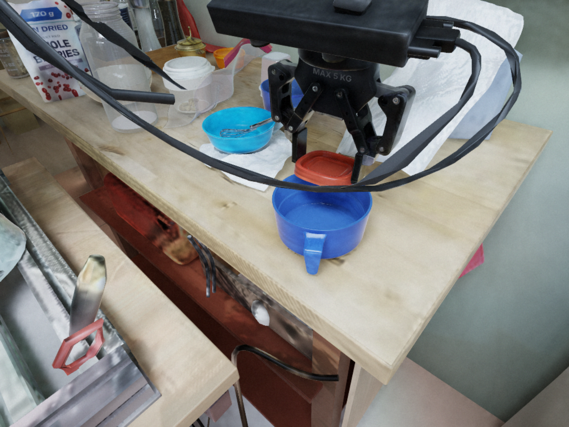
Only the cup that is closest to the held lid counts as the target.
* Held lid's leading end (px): (327, 173)
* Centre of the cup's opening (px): (321, 196)
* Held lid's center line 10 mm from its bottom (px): (329, 165)
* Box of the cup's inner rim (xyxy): [274, 170, 370, 228]
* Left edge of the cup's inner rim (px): (274, 194)
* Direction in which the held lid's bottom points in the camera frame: [-0.07, 0.83, 0.56]
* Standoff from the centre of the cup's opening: 9.1 mm
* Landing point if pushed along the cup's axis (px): (327, 179)
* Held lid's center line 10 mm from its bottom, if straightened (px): (328, 165)
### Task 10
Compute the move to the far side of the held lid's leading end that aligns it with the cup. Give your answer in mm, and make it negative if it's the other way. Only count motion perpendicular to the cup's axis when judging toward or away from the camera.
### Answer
-32.1
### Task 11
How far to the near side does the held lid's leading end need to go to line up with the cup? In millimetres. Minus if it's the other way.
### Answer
32.1
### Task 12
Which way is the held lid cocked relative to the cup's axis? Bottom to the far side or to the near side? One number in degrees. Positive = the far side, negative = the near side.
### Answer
-7
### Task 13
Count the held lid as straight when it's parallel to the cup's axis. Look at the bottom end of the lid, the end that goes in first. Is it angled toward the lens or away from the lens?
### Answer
toward
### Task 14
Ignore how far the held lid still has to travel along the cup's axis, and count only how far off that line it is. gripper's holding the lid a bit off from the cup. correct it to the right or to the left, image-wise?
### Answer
to the left
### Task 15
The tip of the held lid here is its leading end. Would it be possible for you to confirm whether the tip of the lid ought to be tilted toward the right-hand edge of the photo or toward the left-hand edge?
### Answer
It ought to be tilted toward the right-hand edge.
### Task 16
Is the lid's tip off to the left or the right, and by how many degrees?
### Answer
The left, 5°
